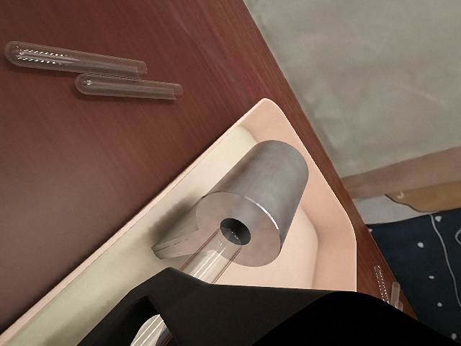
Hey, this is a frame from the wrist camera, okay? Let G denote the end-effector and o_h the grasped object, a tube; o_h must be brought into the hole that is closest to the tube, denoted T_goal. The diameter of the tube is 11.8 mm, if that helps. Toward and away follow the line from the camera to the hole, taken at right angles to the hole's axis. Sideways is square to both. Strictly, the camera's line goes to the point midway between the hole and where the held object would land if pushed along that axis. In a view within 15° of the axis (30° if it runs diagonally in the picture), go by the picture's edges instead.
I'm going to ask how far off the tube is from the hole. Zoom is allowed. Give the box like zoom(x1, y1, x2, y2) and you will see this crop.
zoom(190, 200, 290, 300)
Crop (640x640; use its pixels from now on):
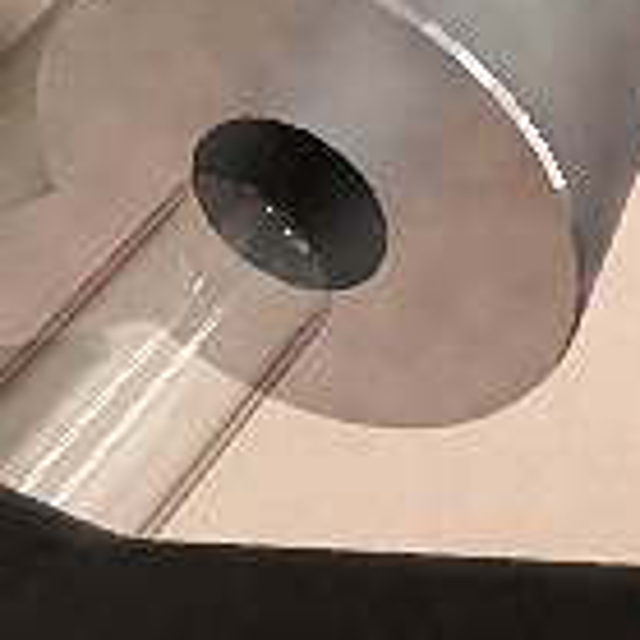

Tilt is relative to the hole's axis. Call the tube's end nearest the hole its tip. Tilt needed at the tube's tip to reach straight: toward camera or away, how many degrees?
Away, 4.5°

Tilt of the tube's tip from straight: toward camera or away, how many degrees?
Toward, 4.5°

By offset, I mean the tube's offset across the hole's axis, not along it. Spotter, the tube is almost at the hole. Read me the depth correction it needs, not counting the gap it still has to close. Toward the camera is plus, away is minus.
+2.3 mm

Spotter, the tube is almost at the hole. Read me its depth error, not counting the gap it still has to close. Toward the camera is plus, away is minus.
-2.3 mm

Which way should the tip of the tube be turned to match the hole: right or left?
Left

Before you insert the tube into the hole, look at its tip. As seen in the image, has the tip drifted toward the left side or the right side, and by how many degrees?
The right side, 6.6 degrees
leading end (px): (249,255)
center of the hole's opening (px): (287,206)
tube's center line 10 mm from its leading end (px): (147,371)
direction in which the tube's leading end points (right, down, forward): [0.56, -0.45, 0.70]
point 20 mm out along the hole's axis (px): (117,465)
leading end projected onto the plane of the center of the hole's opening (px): (269,224)
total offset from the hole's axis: 2.3 mm
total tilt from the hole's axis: 8.0 degrees
